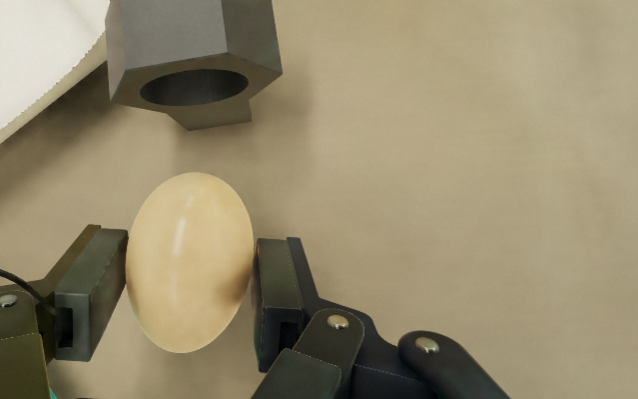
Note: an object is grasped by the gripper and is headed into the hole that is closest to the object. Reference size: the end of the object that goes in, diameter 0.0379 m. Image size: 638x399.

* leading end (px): (202, 173)
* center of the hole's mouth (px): (194, 89)
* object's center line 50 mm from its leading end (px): (180, 319)
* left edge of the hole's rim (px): (140, 95)
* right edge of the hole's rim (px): (248, 83)
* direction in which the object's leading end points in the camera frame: [0.15, -0.99, -0.02]
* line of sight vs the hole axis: 72°
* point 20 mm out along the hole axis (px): (200, 140)
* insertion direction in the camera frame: [-0.11, -0.97, 0.22]
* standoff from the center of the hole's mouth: 0.034 m
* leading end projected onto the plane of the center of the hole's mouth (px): (192, 77)
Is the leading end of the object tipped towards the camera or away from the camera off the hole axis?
towards
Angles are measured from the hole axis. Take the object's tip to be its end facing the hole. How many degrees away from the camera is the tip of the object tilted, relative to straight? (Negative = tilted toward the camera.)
-15°
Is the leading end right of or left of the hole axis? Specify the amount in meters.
0.000 m
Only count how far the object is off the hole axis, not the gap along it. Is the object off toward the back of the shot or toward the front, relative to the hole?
Toward the front
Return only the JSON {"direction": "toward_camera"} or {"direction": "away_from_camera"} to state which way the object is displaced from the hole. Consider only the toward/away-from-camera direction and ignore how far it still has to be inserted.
{"direction": "toward_camera"}
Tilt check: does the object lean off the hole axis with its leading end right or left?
right
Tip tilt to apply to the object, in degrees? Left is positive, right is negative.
+15°
